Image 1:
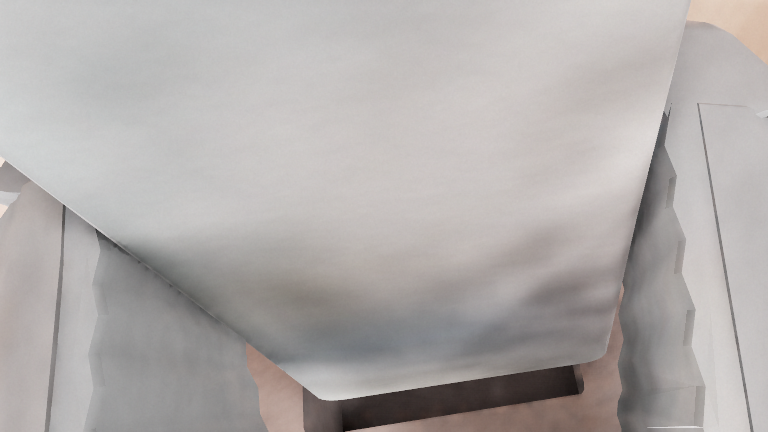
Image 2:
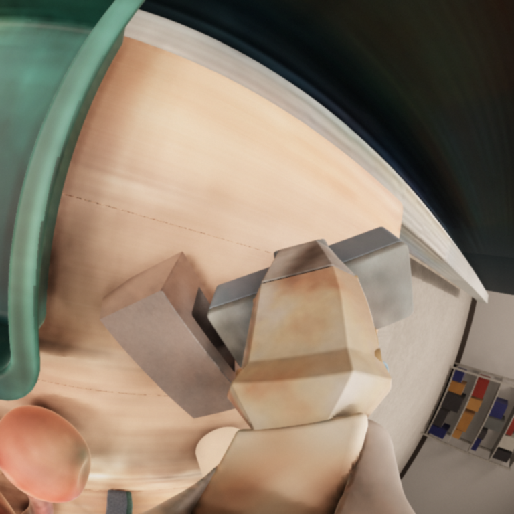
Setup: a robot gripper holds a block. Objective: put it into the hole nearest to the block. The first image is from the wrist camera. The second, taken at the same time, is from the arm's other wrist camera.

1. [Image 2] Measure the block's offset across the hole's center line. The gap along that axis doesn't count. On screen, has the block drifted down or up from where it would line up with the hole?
Down

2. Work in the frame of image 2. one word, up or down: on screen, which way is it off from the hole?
down

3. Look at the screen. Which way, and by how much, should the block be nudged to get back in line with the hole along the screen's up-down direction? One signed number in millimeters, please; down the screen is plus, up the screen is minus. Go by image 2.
-2.2 mm

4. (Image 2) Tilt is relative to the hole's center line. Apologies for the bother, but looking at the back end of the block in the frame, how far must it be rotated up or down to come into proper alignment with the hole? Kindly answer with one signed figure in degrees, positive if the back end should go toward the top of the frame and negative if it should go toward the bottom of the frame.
+5.6°

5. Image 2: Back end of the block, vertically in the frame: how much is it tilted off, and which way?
5.6°, down

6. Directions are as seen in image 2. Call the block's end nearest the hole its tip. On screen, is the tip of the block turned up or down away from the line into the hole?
up

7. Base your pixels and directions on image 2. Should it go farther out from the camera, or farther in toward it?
Farther in toward the camera, 5.9 mm.

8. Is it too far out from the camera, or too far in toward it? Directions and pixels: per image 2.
Too far out from the camera, 5.9 mm.

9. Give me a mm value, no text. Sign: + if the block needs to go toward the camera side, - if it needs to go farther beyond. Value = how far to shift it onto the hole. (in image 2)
5.9

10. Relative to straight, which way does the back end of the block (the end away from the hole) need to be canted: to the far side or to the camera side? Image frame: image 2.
Far side

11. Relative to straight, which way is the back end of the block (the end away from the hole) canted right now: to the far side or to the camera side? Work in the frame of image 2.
Camera side
